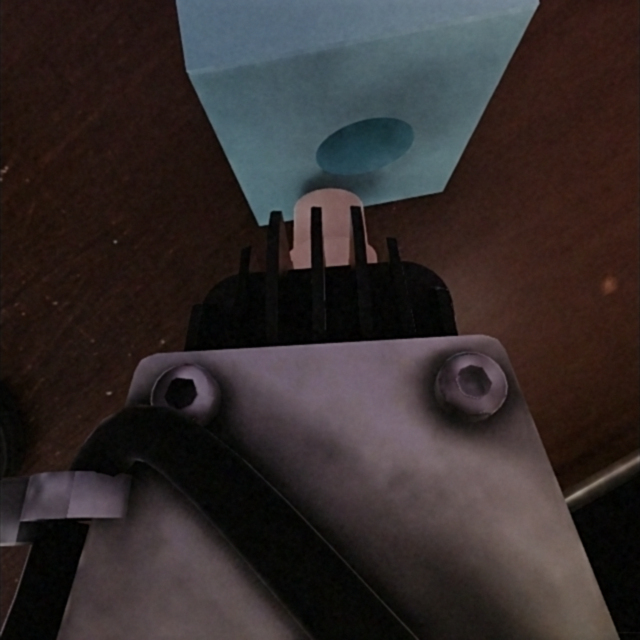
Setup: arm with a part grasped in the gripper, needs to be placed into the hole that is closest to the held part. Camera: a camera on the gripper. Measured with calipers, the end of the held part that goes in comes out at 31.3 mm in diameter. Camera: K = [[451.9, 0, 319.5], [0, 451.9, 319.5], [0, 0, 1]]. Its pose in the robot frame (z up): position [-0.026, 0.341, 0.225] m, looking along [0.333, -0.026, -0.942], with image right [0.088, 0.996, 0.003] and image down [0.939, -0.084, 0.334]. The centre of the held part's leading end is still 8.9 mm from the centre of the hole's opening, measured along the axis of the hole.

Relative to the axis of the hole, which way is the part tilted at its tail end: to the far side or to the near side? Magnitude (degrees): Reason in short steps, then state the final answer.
Leading end at [328, 207]
10 mm back along its center line: [329, 231]
If it were straight, that would be at [333, 233]
The difference has a component of 1.6 px to the near side
At about 1.0 px/mm, that's 1.6 / 1.0 = 1.6 mm
Its tail end leans asin(1.6 / 10) = 9° that way, so its leading end points to the far side
So: Near side, 9 degrees
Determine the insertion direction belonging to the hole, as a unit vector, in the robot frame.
[-0.87, -0.10, -0.48]
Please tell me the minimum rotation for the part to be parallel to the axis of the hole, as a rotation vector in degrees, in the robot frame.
[-4, 9, 6]
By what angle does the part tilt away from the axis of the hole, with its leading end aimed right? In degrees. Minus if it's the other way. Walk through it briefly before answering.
Leading end at [328, 207]
10 mm back along its center line: [329, 231]
If it were straight, that would be at [333, 233]
The difference has a component of 3.2 px left
At about 2.84 px/mm, that's 3.2 / 2.84 = 1.1 mm
Its tail end leans asin(1.1 / 10) = 6° that way, so its leading end points right
So: 6
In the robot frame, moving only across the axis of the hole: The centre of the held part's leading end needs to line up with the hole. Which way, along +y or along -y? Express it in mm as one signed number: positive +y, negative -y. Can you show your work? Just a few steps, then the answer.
Move right ≈ 15.9 mm, along [-0.14, 0.99, 0.05]
Move to the far side ≈ -17.2 mm, along [0.47, 0.11, -0.87]
y: 15.9 × 0.99 + -17.2 × 0.11 = 13.8 mm
So: 13.8
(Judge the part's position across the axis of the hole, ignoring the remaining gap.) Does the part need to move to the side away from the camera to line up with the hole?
No
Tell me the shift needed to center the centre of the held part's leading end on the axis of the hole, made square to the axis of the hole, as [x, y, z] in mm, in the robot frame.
[-10.3, 13.8, 15.8]
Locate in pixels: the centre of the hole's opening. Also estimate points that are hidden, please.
[364, 149]
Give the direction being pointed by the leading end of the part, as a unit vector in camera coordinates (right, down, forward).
[-0.04, -0.95, 0.31]
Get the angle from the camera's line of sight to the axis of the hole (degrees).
61 degrees
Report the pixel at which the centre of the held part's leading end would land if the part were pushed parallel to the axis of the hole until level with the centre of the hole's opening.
[323, 184]
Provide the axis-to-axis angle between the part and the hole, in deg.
11 degrees
